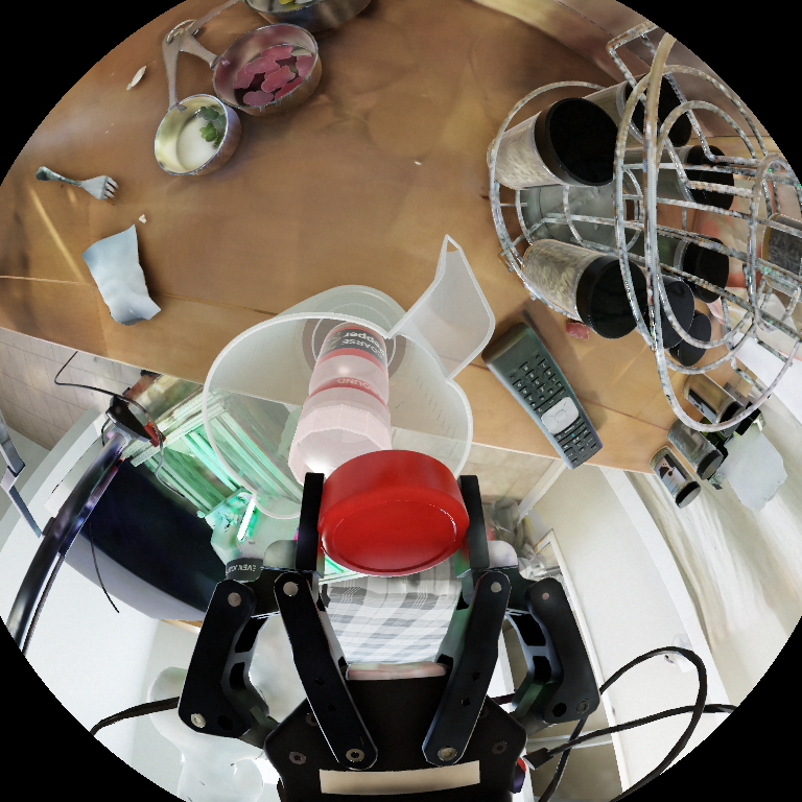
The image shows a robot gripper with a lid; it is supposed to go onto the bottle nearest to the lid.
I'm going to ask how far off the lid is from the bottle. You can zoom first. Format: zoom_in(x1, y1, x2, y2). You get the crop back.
zoom_in(260, 260, 570, 570)
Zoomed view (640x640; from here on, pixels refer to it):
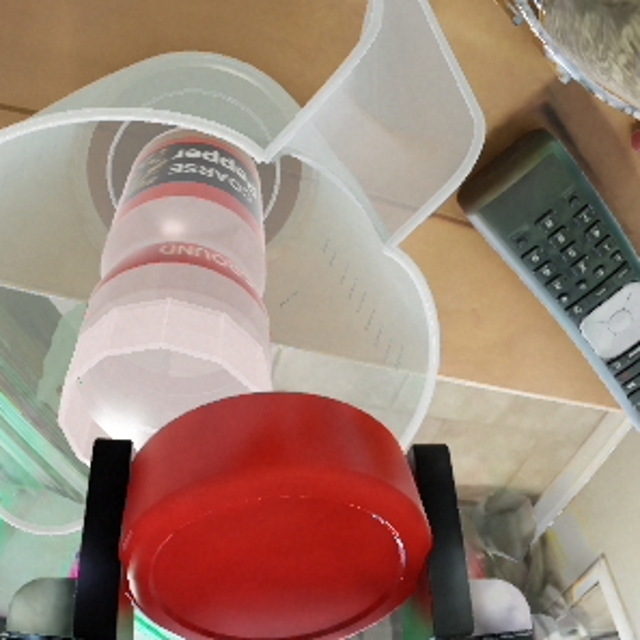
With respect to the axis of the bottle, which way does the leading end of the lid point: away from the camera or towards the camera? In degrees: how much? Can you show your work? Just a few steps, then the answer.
If it were straight, the lid would be seen about 52° from end-on
It's seen about 47° from end-on
Its rear end leans 52 - 47 = 5° towards the camera, so its leading end points away from the camera
Final answer: Away, 5°
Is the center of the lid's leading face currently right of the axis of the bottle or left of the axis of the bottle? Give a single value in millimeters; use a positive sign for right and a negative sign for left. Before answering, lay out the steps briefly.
Leading end at (267, 500), bottle at (164, 428)
Gap along the axis ≈ 22.6 mm
Pushed straight on, it lands at (264, 418)
Its miss has a component of 100.0 px right
Scale that way ≈ 4.6 px/mm
Offset = 100.0 / 4.6 = 21.7 mm
Final answer: 21.7
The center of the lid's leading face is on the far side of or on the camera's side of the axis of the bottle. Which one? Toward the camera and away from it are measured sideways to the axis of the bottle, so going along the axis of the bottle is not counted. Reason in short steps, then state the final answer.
Leading end at (267, 500), bottle at (164, 428)
Gap along the axis ≈ 22.6 mm
Pushed straight on, it lands at (264, 418)
Its miss has a component of 16.2 px towards the camera
Scale that way ≈ 3.21 px/mm
Offset = 16.2 / 3.21 = 5.0 mm
Final answer: Camera's side
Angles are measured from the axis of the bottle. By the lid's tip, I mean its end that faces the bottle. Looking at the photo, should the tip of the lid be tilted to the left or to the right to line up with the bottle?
To the right.
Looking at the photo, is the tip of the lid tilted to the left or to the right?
To the left.
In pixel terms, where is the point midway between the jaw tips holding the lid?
(269, 452)
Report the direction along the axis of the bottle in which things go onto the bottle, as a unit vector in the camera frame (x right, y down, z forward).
[-0.06, -0.55, 0.83]
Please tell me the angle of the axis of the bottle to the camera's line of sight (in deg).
46°
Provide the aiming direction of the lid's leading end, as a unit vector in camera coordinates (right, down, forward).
[-0.10, -0.48, 0.87]
